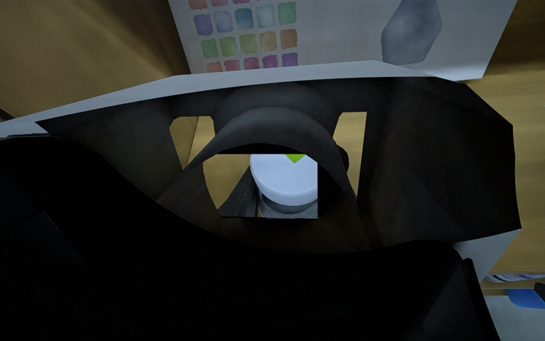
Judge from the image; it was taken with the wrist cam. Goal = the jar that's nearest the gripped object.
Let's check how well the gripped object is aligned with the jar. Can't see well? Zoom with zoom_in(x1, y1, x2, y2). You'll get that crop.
zoom_in(230, 120, 370, 260)
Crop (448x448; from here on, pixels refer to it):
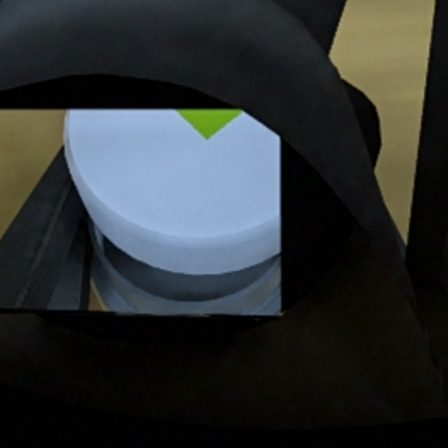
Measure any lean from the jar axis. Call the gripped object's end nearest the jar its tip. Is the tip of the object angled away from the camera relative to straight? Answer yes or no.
yes
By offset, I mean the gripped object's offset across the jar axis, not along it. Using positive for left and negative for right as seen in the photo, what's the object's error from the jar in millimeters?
-2.7 mm
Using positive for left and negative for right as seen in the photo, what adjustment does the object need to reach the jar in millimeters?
+2.7 mm
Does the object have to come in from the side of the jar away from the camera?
Yes
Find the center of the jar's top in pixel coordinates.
(191, 205)
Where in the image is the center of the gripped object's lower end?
(201, 155)
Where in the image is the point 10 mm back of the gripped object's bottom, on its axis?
(199, 127)
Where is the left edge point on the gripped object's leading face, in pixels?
(77, 166)
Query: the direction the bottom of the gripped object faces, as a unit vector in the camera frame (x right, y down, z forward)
[0.12, 0.48, 0.87]
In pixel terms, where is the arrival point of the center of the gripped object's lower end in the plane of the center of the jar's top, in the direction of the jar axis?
(203, 183)
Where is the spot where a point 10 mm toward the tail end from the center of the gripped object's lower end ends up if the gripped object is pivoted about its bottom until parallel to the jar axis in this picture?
(199, 125)
